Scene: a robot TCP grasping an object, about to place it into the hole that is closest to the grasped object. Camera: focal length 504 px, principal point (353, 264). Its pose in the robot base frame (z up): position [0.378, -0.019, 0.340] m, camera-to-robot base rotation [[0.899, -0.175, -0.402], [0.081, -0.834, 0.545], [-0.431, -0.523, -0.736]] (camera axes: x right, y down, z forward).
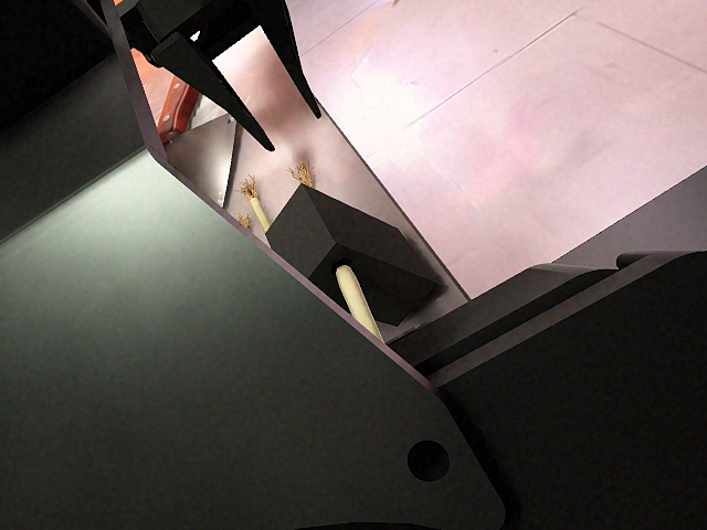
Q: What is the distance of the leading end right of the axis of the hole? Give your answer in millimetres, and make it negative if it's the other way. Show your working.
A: Leading end at (341, 268), hole at (341, 267)
Gap along the axis ≈ 2.5 mm
Pushed straight in, it lands at (339, 264)
Its miss has a component of 0.0 px left
Scale that way ≈ 2.57 px/mm
Offset = 0.0 / 2.57 = 0.0 mm
Final answer: 0.0
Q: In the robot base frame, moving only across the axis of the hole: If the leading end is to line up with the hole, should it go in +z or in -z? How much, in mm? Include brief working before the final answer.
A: Move right ≈ 0.0 mm, along [0.86, 0.49, -0.14]
Move away from the camera ≈ 2.0 mm, along [-0.12, -0.07, -0.99]
z: 0.0 × -0.14 + 2.0 × -0.99 = -2.0 mm
Final answer: -z, 2.0 mm
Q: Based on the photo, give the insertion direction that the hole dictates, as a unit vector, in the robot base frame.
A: [-0.49, 0.87, 0.00]
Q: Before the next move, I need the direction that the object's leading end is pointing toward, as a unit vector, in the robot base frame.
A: [-0.43, 0.90, -0.02]
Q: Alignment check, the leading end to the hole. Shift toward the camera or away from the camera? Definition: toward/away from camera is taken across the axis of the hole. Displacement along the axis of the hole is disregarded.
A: away
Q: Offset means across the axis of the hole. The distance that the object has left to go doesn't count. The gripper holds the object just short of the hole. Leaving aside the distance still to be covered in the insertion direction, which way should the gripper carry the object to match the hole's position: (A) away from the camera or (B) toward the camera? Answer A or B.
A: A
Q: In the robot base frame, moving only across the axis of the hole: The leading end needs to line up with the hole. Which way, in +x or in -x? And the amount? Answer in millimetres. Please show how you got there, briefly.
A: Move right ≈ 0.0 mm, along [0.86, 0.49, -0.14]
Move away from the camera ≈ 2.0 mm, along [-0.12, -0.07, -0.99]
x: 0.0 × 0.86 + 2.0 × -0.12 = -0.2 mm
Final answer: -x, 0.2 mm
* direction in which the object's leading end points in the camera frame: [-0.31, -0.67, 0.68]
